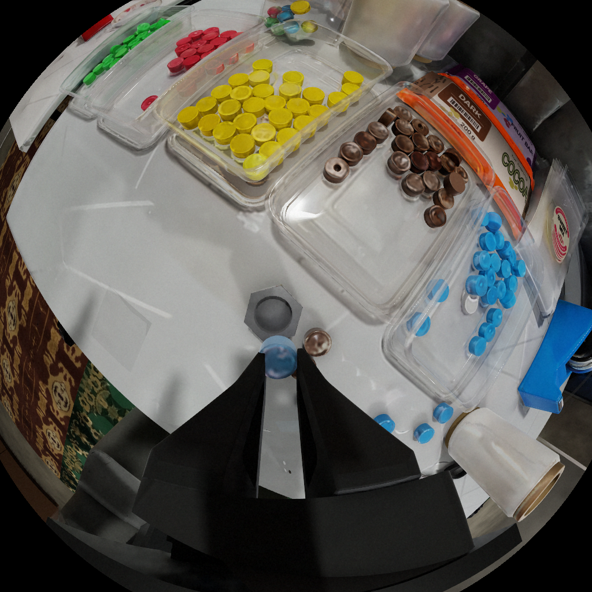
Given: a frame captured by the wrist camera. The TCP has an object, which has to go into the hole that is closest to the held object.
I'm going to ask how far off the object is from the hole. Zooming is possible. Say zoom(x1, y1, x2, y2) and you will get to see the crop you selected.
zoom(200, 250, 360, 410)
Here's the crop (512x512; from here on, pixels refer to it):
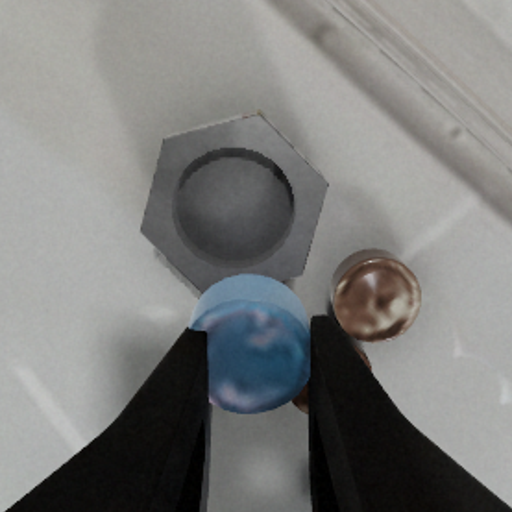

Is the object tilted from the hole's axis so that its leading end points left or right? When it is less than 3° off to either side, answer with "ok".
ok

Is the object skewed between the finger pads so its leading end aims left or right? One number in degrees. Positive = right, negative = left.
0
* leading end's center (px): (249, 327)
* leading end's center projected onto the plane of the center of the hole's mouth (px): (251, 291)
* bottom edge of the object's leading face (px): (250, 379)

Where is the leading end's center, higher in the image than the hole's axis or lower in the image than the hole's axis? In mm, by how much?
lower, 16.0 mm

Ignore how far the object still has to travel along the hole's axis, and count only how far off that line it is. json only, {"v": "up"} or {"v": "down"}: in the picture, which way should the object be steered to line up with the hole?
{"v": "up"}
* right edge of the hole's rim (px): (295, 208)
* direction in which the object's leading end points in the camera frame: [-0.05, -0.19, 0.98]
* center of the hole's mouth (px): (233, 208)
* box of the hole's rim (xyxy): [171, 147, 294, 268]

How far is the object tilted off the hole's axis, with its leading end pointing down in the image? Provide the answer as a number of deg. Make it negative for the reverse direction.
-6

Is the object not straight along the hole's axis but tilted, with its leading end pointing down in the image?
no
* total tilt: 6°
